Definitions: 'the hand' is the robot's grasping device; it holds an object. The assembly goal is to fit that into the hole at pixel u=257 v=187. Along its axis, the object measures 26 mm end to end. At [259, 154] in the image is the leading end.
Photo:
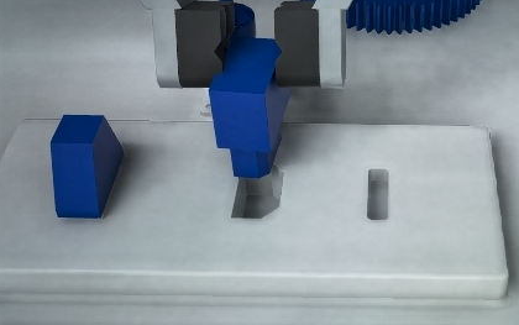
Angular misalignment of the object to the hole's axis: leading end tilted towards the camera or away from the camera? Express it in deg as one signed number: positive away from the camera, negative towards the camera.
-0.8

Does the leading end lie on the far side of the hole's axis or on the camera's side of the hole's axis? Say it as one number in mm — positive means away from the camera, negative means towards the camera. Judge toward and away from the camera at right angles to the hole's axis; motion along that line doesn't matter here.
10.9

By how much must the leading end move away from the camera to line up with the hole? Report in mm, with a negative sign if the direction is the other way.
-10.9

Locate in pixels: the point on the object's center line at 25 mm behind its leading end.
[249, 68]

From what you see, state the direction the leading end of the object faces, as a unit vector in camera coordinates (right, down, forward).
[0.00, 0.79, 0.61]

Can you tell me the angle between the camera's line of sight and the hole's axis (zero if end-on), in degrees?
47.0°

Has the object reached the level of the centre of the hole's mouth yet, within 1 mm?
yes

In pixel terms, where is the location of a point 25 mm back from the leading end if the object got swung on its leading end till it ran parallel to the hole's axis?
[250, 69]

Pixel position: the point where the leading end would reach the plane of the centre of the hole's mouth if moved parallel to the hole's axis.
[259, 156]

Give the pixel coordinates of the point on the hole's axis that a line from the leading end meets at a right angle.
[257, 186]
